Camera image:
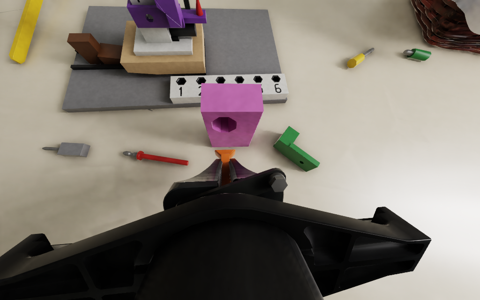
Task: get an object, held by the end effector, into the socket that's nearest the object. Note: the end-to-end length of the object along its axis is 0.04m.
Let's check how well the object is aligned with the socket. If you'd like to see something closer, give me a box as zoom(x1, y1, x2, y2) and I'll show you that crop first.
zoom(180, 90, 290, 200)
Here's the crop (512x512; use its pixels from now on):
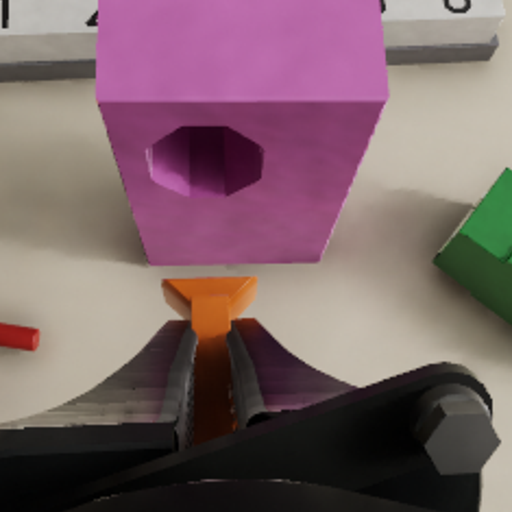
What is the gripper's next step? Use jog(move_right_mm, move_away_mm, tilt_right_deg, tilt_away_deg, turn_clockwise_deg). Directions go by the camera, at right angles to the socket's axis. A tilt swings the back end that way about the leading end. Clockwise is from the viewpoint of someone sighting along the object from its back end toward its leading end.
jog(-0.3, -8.5, -1, 2, 0)
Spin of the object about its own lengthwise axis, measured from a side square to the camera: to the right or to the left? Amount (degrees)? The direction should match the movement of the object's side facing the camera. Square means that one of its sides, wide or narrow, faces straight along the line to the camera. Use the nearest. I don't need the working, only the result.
0°
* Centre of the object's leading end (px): (209, 286)
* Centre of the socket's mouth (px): (206, 165)
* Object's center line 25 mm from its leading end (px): (213, 409)
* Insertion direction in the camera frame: [-0.05, -0.96, 0.29]
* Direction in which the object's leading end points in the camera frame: [-0.06, -0.94, 0.33]
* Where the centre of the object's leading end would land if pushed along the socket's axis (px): (207, 183)
